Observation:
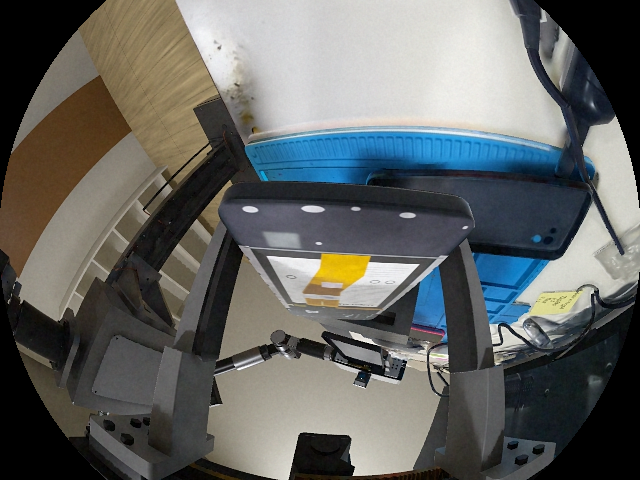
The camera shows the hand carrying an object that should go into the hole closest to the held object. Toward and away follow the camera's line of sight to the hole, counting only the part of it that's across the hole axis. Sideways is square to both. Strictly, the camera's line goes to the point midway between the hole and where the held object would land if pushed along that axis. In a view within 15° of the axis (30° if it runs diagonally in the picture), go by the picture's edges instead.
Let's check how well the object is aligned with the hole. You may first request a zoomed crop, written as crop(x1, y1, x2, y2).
crop(150, 70, 460, 380)
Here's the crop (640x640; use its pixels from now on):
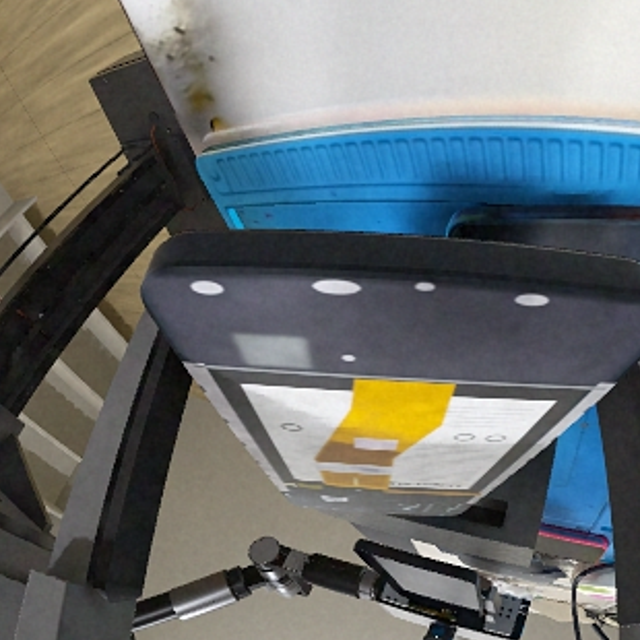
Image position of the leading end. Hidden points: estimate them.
[375, 505]
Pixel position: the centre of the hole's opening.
[424, 497]
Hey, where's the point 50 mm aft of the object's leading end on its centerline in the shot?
[380, 480]
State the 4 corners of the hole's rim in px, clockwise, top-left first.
[356, 467], [509, 501], [502, 528], [346, 490]
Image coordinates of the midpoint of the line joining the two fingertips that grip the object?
[404, 349]
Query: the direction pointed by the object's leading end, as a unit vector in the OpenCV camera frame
[0.02, 0.49, 0.87]
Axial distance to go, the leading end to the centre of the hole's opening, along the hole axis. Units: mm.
Unclear at this size: roughly 3 to 27 mm. A closer look would help.
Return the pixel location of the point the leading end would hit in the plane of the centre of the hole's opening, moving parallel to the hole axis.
[386, 519]
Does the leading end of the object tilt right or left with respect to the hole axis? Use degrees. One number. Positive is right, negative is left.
-9
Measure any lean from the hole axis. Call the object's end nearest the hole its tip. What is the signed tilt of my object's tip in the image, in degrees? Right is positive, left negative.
-9°
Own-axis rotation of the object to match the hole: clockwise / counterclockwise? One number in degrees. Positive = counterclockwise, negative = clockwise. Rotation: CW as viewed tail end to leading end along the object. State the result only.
-17
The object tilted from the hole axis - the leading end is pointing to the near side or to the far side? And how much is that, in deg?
Far side, 17 degrees
